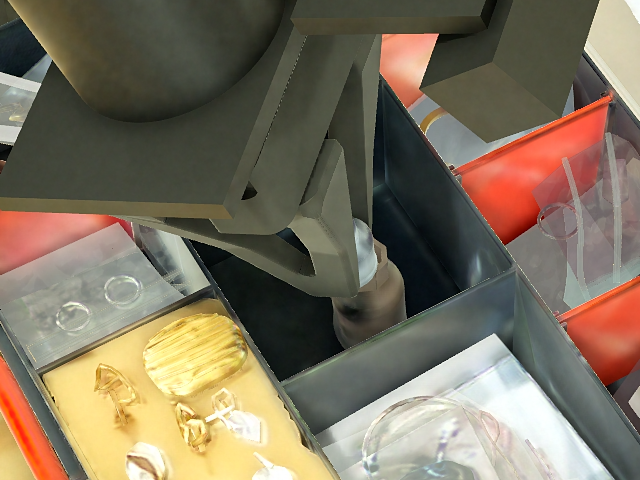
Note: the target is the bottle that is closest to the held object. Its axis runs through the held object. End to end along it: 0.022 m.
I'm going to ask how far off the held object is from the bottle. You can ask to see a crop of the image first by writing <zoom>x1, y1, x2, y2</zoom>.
<zoom>280, 200, 410, 330</zoom>
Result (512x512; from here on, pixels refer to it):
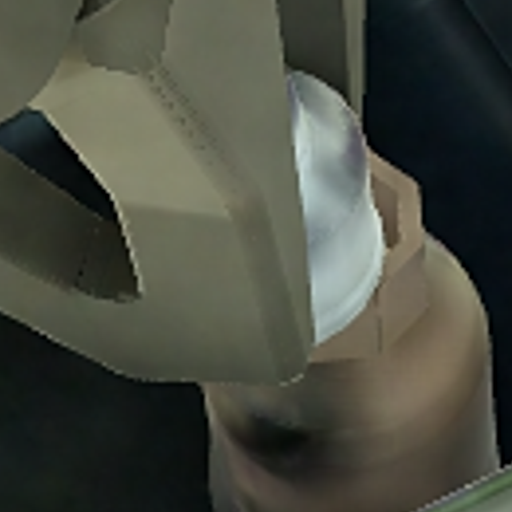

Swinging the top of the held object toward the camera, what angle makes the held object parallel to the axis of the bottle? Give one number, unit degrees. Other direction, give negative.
-1

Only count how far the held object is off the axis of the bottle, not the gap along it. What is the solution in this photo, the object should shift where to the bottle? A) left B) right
B

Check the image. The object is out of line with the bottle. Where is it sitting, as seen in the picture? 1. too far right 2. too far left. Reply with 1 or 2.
2

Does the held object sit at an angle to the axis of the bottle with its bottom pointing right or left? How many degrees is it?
0 degrees

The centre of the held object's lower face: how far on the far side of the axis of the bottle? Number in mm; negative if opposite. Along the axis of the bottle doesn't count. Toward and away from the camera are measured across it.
-4.1
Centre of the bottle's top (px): (334, 220)
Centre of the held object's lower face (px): (258, 258)
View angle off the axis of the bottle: 33 degrees
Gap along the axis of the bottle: 2.2 mm
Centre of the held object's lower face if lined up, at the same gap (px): (333, 202)
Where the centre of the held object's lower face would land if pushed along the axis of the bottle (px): (260, 275)
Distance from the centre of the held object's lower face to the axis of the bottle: 6.7 mm
